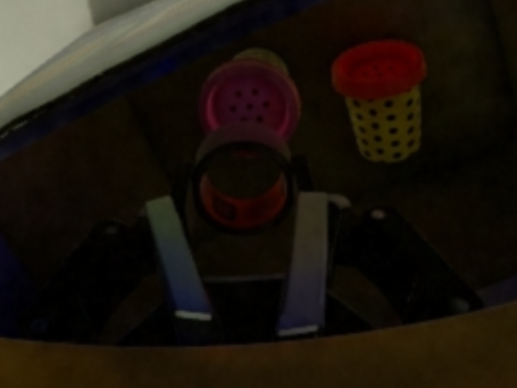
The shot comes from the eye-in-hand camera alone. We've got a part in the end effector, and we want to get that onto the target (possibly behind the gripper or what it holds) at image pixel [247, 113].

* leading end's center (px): (243, 166)
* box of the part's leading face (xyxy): [195, 120, 291, 207]
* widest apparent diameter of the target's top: 101 px
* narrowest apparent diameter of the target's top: 92 px
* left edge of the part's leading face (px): (196, 155)
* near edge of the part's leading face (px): (254, 121)
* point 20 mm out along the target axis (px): (242, 130)
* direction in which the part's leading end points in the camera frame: [0.01, -0.29, 0.96]
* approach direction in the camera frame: [0.13, -0.37, 0.92]
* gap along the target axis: 16.1 mm
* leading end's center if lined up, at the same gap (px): (243, 126)
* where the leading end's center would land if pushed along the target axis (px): (247, 150)

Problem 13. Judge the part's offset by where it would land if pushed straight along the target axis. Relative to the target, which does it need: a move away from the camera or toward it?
toward

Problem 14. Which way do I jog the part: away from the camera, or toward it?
toward

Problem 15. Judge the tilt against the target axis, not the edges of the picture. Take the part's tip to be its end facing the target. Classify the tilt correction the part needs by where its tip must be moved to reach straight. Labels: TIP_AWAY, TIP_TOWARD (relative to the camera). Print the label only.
TIP_TOWARD

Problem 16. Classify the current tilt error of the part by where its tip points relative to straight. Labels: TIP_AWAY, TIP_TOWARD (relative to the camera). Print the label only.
TIP_AWAY

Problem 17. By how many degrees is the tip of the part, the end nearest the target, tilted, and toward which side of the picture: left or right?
5° to the left

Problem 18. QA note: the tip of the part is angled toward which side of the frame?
Left
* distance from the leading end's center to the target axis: 20.5 mm
